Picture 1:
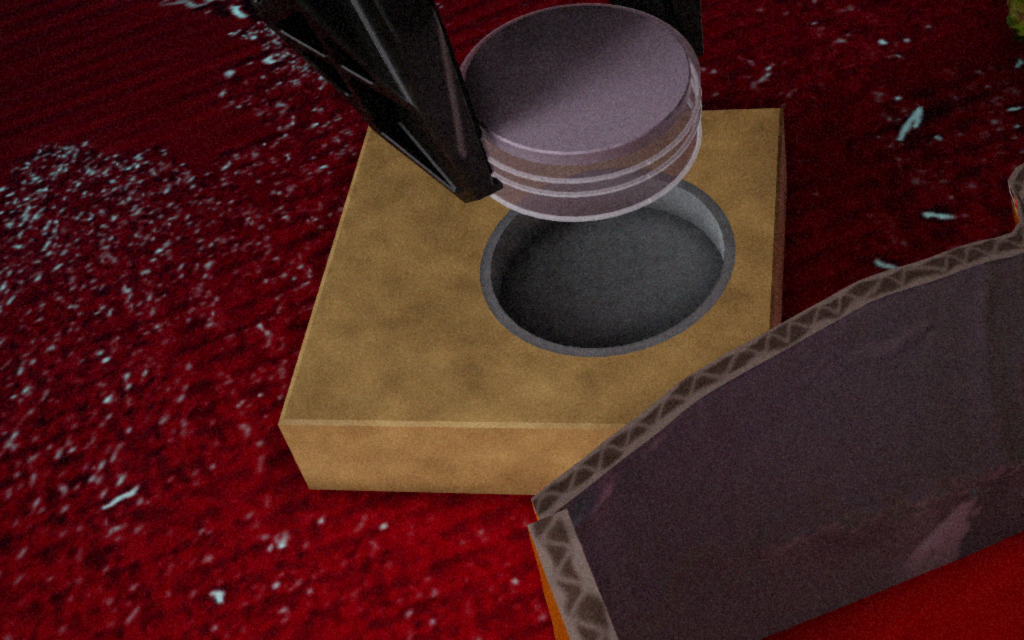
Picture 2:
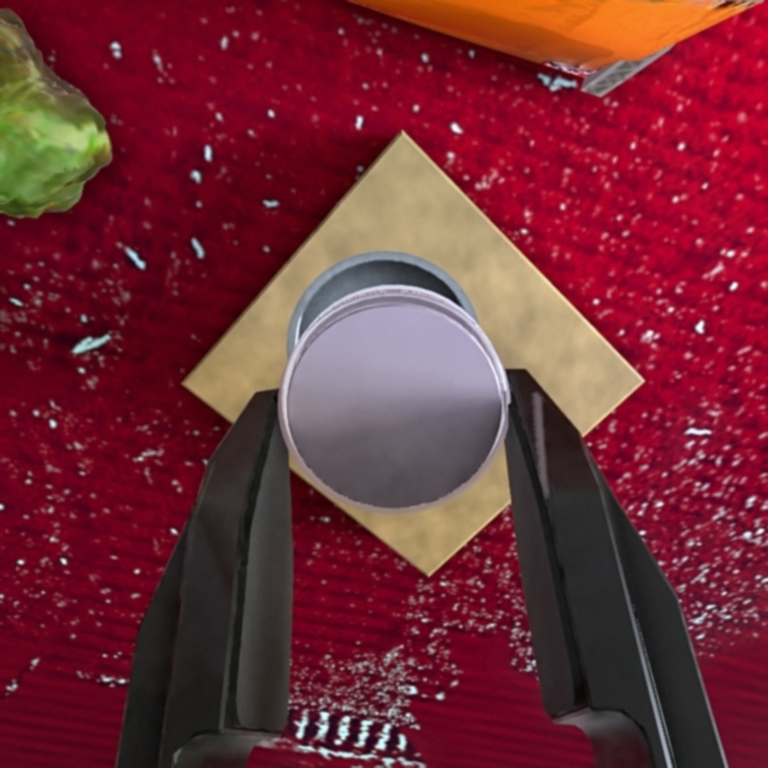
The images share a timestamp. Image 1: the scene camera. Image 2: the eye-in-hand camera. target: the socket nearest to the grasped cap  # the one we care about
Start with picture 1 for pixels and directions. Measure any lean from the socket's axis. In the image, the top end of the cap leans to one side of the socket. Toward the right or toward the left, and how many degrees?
Toward the right, 4°

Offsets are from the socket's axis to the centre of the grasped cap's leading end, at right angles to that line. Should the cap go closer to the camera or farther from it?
Farther

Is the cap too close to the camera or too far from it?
Too close

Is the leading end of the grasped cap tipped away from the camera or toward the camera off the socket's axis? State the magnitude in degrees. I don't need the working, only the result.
Away, 1 deg
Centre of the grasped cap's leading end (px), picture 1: [582, 140]
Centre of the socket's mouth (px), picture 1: [605, 257]
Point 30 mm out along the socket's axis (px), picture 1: [581, 129]
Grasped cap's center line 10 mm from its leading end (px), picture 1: [577, 92]
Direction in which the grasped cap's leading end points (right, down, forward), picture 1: [0.10, 0.65, 0.75]
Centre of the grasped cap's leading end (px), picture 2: [393, 388]
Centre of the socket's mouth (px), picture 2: [384, 350]
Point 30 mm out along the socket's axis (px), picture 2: [391, 393]
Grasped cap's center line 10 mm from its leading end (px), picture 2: [393, 405]
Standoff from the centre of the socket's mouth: 28 mm
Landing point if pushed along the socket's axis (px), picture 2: [386, 348]
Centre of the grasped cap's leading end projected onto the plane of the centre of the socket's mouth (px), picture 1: [604, 260]

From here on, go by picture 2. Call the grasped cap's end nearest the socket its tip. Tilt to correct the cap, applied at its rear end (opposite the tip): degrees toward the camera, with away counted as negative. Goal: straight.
-3°
